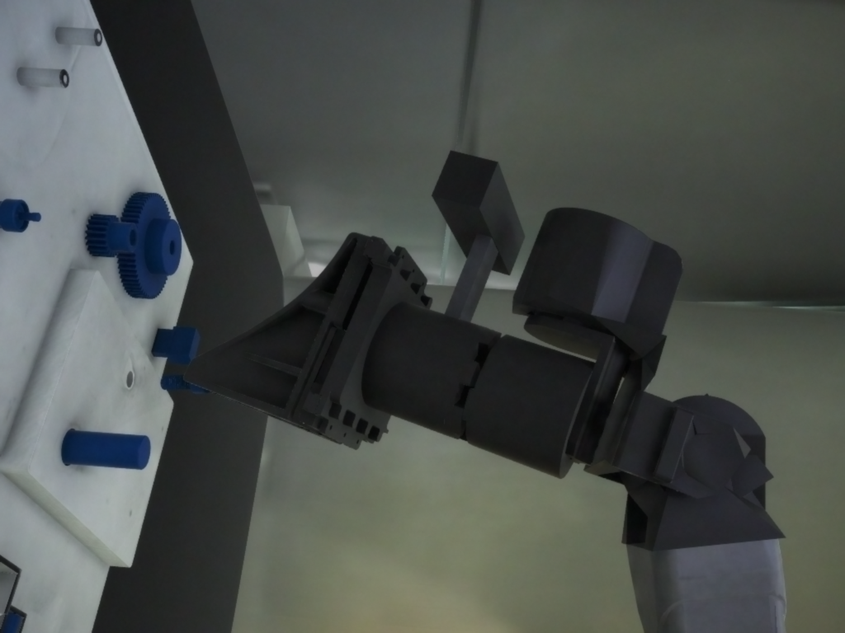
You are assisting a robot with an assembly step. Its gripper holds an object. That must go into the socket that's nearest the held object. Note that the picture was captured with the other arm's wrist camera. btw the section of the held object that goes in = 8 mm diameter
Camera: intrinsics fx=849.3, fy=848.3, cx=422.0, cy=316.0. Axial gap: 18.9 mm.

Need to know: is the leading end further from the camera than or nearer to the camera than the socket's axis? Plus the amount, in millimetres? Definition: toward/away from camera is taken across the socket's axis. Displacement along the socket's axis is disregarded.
1.8 mm further
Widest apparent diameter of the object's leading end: 15 px
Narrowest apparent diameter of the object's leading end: 9 px
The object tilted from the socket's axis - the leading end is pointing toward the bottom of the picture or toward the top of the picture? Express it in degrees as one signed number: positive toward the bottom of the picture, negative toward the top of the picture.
5
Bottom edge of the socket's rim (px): (129, 387)
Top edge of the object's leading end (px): (165, 375)
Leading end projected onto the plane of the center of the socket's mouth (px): (131, 380)
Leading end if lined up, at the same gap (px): (163, 381)
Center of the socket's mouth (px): (130, 379)
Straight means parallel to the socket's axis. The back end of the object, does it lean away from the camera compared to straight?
No
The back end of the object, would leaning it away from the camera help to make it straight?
Yes
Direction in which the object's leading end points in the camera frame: [-0.94, 0.05, 0.35]
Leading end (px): (164, 382)
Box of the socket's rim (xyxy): [126, 371, 133, 387]
